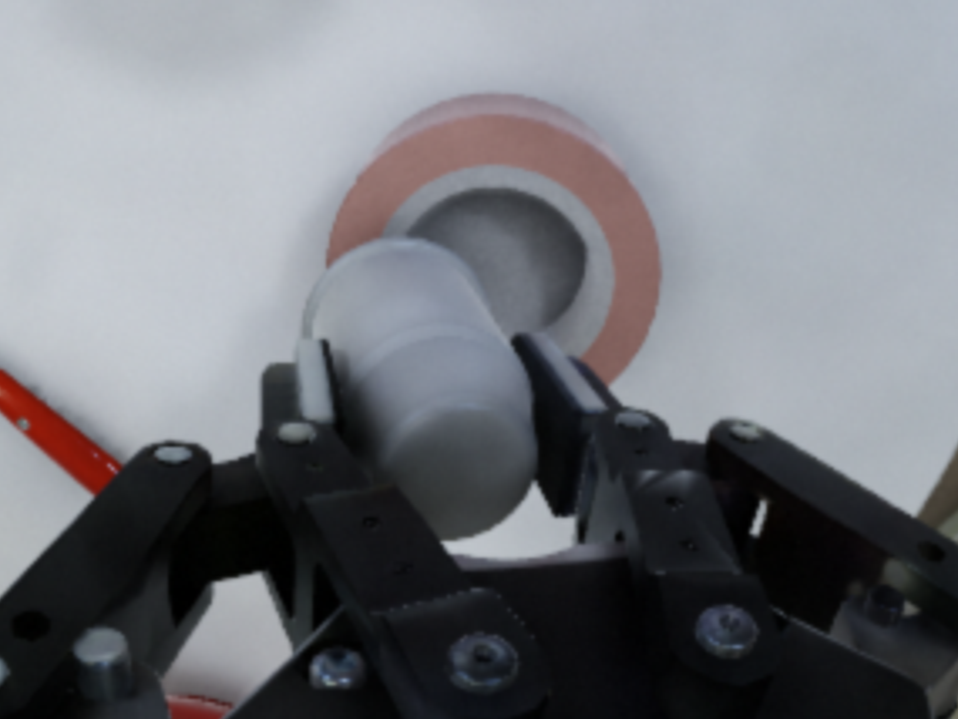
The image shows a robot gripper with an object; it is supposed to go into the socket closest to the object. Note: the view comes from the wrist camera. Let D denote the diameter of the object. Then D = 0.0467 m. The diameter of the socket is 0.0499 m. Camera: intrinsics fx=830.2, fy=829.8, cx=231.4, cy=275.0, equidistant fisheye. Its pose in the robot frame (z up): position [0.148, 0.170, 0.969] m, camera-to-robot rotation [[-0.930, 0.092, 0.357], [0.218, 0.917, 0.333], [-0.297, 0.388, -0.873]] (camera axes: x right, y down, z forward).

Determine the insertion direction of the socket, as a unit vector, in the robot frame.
[0.00, 0.00, -1.00]
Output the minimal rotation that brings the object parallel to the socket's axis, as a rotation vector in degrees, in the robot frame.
[-4, 17, 0]
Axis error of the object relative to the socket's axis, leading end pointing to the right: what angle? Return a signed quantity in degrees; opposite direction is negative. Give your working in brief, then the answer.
Leading end at (395, 327)
50 mm back along its center line: (435, 419)
If it were straight, that would be at (362, 443)
The difference has a component of 67.4 px to the right
At about 5.23 px/mm, that's 67.4 / 5.23 = 12.9 mm
Its rear end leans asin(12.9 / 50) = 15° that way, so its leading end points to the left
Answer: -15
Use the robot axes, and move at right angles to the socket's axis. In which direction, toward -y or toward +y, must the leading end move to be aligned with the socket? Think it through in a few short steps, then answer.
Move to the right ≈ 22.0 mm, along [-0.96, 0.26, 0.00]
Move further from the camera ≈ -11.5 mm, along [0.26, 0.96, 0.00]
y: 22.0 × 0.26 + -11.5 × 0.96 = -5.3 mm
Answer: -y
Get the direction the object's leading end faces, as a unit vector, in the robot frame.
[0.28, 0.06, -0.96]
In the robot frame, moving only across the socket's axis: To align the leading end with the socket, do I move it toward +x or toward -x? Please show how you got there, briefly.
Move to the right ≈ 22.0 mm, along [-0.96, 0.26, 0.00]
Move further from the camera ≈ -11.5 mm, along [0.26, 0.96, 0.00]
x: 22.0 × -0.96 + -11.5 × 0.26 = -24.1 mm
Answer: -x
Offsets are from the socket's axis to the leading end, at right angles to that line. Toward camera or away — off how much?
11.5 mm away from the camera.
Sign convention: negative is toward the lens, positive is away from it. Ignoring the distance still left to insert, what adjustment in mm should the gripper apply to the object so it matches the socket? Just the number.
-11.5
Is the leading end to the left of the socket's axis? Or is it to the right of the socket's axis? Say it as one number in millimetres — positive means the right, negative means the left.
-22.0
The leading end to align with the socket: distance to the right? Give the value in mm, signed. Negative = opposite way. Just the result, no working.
22.0
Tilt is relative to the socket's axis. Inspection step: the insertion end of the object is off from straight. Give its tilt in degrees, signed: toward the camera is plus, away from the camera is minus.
-8°
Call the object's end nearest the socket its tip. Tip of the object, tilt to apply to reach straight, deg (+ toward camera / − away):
8°
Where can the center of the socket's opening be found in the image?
(493, 284)
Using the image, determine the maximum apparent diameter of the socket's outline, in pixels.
200
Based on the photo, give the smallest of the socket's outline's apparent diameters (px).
186
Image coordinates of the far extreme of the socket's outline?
(476, 372)
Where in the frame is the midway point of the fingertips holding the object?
(419, 377)
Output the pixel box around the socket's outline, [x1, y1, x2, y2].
[393, 186, 593, 373]
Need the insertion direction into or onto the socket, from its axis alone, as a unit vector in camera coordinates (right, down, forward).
[0.30, -0.39, 0.87]
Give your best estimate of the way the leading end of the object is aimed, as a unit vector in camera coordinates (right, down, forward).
[0.03, -0.29, 0.96]
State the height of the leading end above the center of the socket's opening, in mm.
8.8
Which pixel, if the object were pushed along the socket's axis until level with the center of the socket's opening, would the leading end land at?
(400, 312)
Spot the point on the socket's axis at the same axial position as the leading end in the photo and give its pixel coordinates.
(492, 299)
